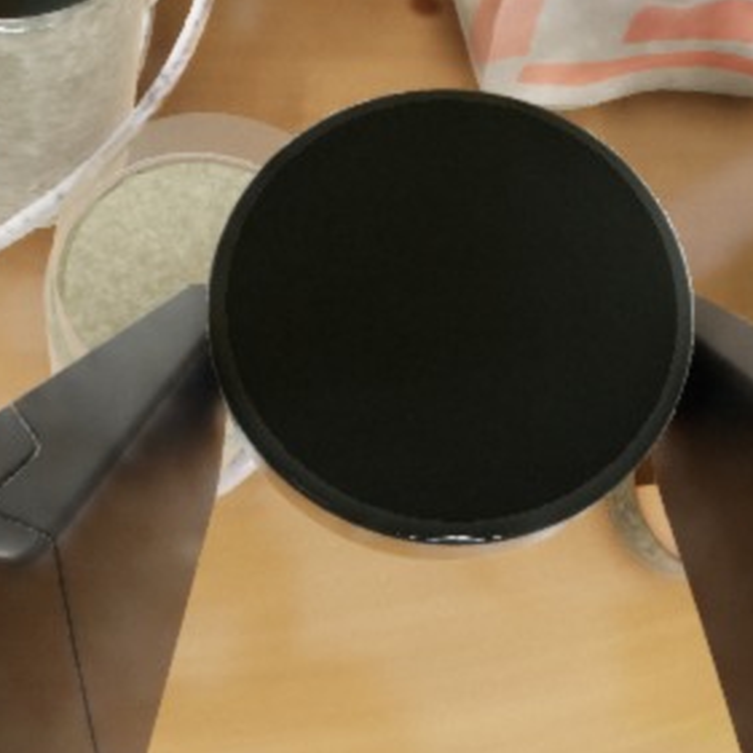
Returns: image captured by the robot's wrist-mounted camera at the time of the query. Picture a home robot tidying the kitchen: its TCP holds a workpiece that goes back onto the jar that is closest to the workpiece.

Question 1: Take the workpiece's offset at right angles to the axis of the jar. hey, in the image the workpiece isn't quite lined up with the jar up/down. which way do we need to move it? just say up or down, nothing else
up
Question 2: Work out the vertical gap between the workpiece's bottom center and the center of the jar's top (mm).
38
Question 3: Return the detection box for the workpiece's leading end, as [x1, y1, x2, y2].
[218, 143, 660, 562]
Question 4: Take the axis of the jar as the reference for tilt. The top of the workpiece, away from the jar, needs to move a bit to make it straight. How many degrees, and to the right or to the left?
13° to the right
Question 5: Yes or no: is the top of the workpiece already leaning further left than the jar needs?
yes
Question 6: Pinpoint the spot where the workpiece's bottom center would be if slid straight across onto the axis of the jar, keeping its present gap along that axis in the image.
(246, 168)
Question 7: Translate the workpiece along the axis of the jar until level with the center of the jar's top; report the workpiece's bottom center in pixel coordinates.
(351, 418)
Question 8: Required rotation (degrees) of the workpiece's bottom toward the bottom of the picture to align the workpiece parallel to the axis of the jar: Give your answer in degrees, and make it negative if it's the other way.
-3
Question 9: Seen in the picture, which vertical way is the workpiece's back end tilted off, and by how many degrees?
Up, 3°
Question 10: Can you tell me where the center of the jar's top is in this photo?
(204, 288)
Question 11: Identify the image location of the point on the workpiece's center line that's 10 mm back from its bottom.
(453, 303)
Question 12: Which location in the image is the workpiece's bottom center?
(443, 339)
